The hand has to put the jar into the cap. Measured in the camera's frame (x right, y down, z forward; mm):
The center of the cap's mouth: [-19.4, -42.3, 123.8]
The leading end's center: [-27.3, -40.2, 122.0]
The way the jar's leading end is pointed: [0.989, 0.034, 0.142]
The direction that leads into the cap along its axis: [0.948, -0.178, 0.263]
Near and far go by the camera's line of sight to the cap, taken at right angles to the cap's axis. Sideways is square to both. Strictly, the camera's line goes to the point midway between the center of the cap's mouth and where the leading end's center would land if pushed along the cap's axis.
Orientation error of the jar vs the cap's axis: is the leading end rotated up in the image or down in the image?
Down
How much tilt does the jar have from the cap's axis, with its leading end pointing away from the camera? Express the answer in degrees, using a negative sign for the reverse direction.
-11
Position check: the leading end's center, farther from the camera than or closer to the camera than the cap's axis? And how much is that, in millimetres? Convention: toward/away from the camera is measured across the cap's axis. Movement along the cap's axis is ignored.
0 mm
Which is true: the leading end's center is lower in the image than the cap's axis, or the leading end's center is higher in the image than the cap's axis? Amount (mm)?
1 mm lower
